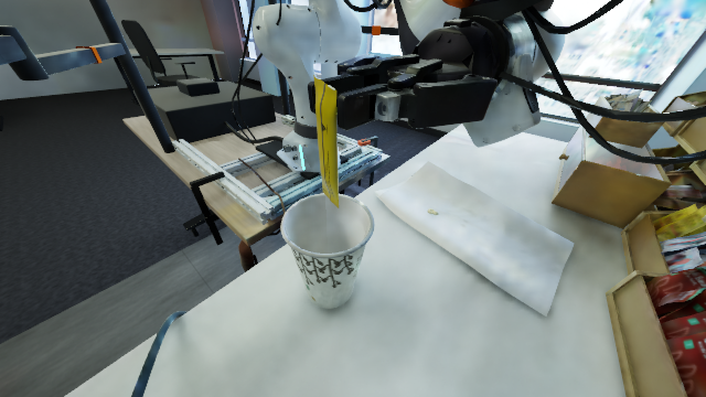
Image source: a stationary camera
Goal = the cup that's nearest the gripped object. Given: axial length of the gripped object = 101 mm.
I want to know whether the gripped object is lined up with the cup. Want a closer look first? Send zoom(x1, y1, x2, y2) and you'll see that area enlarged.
zoom(210, 80, 430, 300)
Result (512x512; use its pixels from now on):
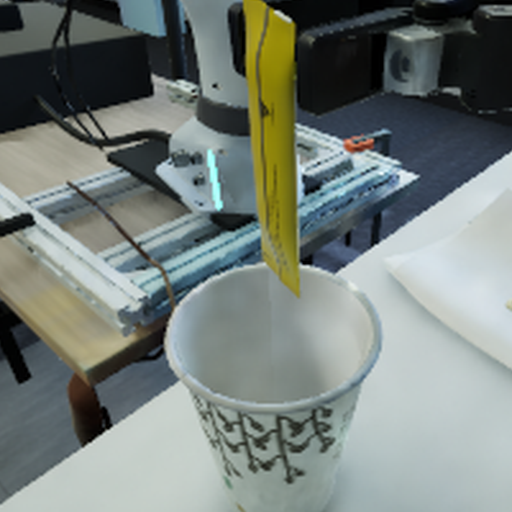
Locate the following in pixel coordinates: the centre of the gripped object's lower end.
(280, 279)
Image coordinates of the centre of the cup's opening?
(276, 325)
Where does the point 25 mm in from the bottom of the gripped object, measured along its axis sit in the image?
(277, 227)
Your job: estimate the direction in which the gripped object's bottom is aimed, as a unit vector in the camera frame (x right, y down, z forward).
[-0.02, 0.77, 0.64]
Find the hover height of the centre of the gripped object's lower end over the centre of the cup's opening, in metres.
0.021
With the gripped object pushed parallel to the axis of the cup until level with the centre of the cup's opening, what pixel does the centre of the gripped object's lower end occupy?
(280, 319)
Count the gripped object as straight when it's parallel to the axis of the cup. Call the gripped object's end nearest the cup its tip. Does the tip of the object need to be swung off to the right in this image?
No.
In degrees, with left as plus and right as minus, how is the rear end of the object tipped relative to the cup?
+2°
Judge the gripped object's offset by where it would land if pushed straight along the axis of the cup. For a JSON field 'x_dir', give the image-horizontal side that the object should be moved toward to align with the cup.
left
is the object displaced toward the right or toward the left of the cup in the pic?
toward the right
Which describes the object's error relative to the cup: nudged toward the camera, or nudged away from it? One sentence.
It's nudged away from the camera.
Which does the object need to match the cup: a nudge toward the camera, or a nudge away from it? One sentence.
It needs a nudge toward the camera.
